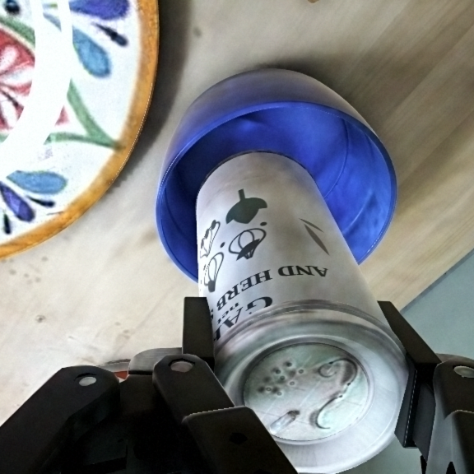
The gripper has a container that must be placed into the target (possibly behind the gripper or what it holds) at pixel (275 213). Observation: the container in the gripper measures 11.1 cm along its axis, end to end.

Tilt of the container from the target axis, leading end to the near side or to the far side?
far side

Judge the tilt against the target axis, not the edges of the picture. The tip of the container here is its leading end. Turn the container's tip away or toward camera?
toward

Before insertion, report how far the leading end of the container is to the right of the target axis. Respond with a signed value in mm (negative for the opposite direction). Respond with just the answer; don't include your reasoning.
-6.8

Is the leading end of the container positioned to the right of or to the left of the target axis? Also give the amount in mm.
left, 6.8 mm

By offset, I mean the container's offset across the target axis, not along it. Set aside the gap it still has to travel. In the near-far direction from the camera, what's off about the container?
It's too near the camera.

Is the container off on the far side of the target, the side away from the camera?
No

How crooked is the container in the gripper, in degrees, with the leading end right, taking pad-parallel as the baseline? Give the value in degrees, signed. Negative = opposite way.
1

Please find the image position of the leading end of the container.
x=257, y=209

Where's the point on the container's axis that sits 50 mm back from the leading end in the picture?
x=273, y=274

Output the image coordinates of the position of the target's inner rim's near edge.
x=252, y=111

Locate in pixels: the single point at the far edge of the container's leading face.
x=270, y=262

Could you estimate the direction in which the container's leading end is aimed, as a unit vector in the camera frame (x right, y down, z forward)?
[0.01, -0.46, 0.89]

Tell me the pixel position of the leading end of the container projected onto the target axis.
x=284, y=247

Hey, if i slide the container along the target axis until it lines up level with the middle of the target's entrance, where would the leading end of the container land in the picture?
x=250, y=176
